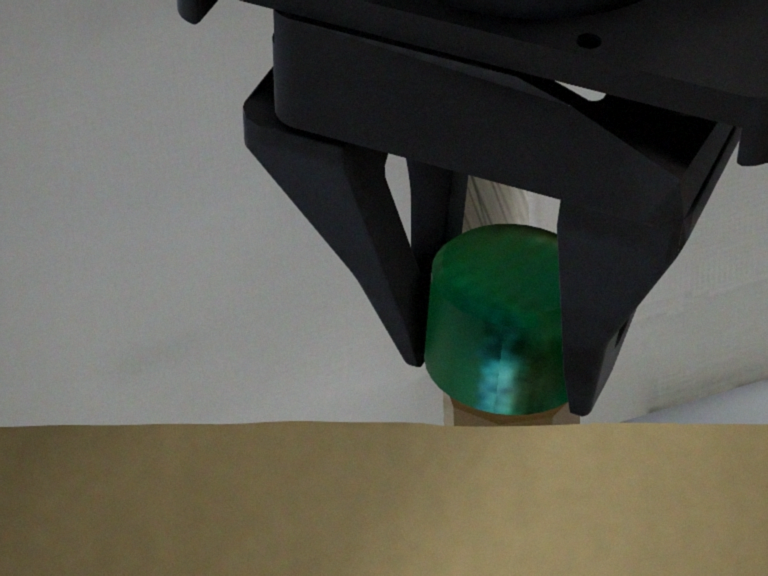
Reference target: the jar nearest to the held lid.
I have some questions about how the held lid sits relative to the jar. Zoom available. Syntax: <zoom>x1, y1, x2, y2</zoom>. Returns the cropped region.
<zoom>380, 240, 660, 520</zoom>
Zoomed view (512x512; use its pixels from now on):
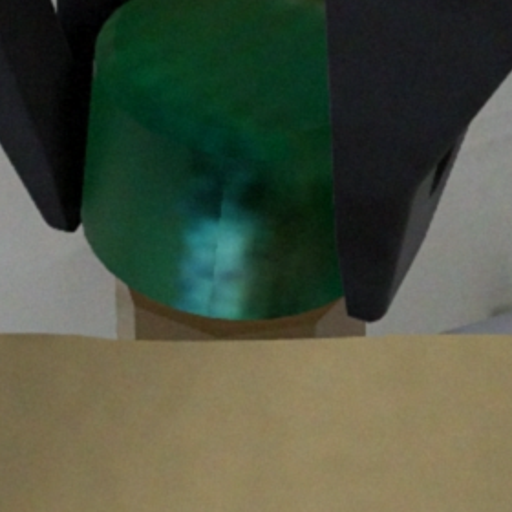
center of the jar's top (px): (239,260)
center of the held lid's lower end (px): (230,222)
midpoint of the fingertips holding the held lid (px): (232,236)
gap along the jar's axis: 5.1 mm
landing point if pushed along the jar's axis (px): (231,261)
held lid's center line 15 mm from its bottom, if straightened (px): (229,105)
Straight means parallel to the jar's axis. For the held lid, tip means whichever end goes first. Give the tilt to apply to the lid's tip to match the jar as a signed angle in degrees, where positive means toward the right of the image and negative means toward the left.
+5°
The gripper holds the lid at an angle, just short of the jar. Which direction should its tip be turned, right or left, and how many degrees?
Right, 5 degrees
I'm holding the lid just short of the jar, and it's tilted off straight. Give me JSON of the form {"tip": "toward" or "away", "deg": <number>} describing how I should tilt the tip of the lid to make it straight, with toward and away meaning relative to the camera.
{"tip": "toward", "deg": 2}
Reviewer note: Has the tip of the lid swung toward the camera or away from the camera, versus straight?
The tip has swung 2° away from the camera.
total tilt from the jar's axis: 5°
